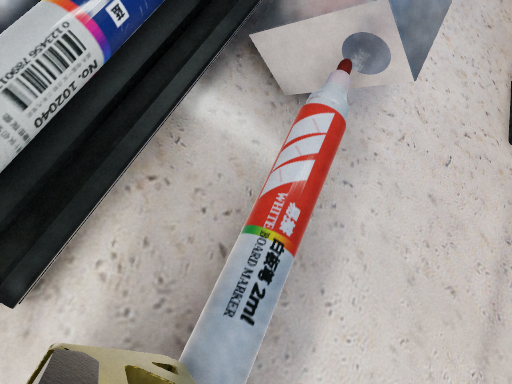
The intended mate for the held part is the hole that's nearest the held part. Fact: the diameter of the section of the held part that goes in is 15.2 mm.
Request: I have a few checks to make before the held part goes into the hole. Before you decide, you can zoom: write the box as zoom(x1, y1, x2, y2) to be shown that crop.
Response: zoom(210, 0, 440, 230)
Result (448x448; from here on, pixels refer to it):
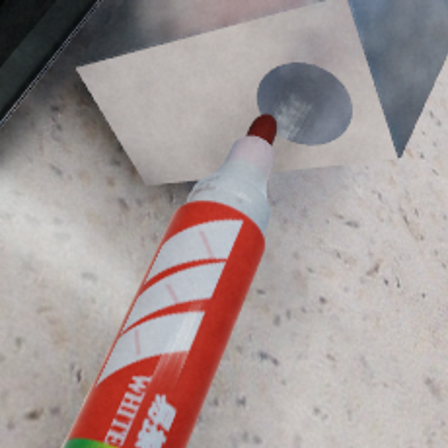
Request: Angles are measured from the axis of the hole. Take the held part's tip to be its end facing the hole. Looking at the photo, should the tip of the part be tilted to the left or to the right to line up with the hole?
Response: To the right.
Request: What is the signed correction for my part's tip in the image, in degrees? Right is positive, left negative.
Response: 5°
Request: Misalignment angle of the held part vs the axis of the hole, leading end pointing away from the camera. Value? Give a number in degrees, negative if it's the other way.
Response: 0
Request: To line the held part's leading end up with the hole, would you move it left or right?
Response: Right
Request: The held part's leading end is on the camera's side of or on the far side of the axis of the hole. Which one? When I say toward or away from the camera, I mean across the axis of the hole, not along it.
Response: Far side
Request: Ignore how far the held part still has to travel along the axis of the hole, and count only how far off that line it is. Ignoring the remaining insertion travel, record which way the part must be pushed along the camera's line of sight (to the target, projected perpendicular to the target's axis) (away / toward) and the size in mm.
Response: Toward, 4 mm
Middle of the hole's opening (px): (303, 105)
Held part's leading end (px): (268, 117)
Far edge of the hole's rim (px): (284, 138)
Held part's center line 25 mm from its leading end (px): (220, 228)
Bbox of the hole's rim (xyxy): [257, 62, 352, 145]
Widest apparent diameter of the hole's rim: 99 px
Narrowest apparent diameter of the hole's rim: 79 px
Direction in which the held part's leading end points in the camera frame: [0.40, -0.83, 0.39]
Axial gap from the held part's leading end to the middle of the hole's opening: 2 mm
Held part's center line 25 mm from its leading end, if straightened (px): (208, 222)
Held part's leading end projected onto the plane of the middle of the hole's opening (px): (272, 111)
